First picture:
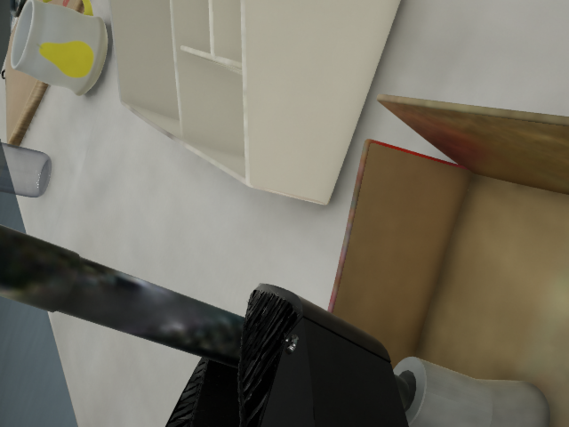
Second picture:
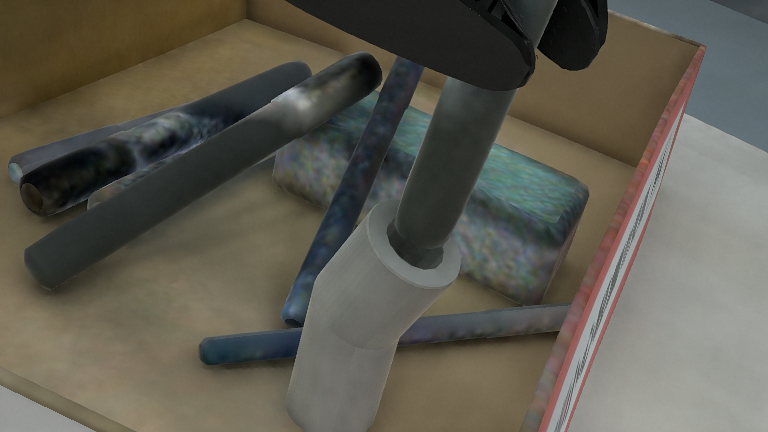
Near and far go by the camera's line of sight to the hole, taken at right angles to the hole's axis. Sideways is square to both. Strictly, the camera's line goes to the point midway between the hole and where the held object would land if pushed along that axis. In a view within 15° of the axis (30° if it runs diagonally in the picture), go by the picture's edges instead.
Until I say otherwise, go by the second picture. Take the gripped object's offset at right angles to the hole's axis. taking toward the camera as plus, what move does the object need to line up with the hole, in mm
+1.8 mm
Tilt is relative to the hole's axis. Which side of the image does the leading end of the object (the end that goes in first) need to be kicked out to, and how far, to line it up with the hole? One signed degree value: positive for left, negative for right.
14°
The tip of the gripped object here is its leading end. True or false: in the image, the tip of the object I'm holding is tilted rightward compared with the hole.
True
